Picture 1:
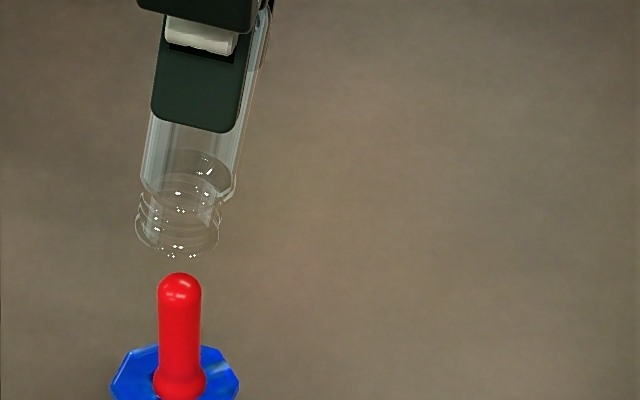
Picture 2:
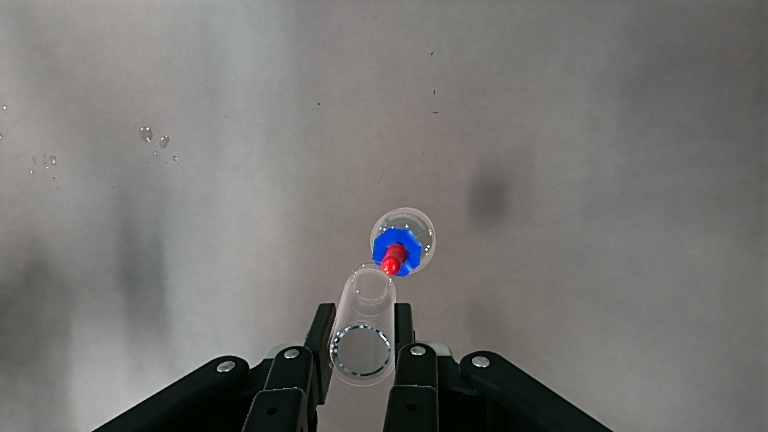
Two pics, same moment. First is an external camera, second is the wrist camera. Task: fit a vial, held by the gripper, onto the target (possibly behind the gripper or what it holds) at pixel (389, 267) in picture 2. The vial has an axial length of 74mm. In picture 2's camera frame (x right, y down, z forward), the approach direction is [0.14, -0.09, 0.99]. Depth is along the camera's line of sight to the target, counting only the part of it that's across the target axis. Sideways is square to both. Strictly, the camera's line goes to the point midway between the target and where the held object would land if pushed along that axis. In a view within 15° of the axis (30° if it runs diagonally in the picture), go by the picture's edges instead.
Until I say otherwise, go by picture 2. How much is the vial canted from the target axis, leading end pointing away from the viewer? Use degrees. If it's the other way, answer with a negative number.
-3

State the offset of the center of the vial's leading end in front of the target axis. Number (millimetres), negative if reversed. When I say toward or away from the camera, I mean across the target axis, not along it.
-4.8

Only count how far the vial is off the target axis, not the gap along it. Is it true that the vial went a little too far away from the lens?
Yes

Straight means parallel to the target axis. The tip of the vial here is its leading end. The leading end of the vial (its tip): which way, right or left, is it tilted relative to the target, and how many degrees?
Left, 10°

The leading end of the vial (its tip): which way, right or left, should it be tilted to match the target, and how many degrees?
Right, 10°

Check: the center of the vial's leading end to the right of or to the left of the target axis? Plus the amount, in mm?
Left, 5.7 mm

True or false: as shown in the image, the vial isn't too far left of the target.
False
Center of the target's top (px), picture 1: (179, 279)
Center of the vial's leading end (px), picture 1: (176, 234)
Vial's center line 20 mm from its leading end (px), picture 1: (187, 175)
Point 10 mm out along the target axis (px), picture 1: (179, 254)
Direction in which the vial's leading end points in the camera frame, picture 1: [-0.19, 0.79, 0.58]
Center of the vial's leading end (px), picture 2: (371, 279)
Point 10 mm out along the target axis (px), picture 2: (387, 271)
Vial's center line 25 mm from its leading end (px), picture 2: (368, 298)
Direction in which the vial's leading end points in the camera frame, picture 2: [0.01, -0.22, 0.98]
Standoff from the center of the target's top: 24.6 mm
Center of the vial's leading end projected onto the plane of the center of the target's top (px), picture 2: (378, 269)
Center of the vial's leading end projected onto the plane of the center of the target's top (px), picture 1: (176, 298)

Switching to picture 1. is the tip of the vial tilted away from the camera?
no

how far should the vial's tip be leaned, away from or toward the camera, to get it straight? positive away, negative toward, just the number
+5°

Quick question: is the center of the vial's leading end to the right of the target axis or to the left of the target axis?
Left
